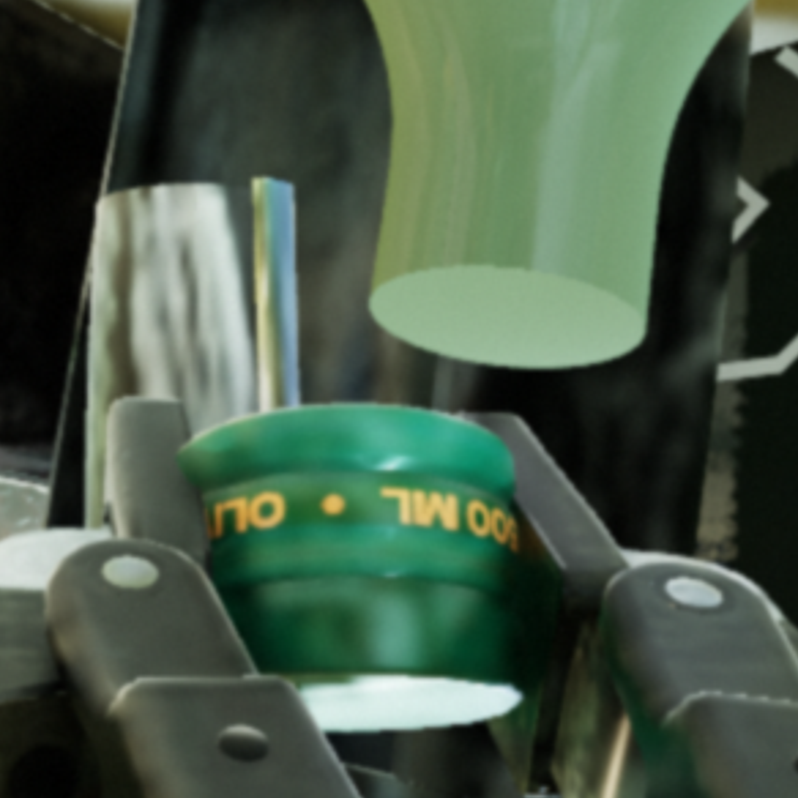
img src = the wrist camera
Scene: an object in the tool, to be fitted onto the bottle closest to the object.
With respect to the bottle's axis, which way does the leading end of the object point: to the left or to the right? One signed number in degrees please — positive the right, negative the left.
-10
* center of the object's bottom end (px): [339, 455]
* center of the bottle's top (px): [504, 320]
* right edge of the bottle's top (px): [645, 337]
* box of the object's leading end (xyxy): [171, 398, 511, 502]
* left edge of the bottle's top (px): [367, 303]
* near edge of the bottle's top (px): [517, 267]
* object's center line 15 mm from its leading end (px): [344, 614]
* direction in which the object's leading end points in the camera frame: [0.03, -0.94, 0.35]
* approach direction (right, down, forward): [0.20, -0.94, 0.29]
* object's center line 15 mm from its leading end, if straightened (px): [314, 612]
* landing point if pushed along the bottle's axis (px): [362, 299]
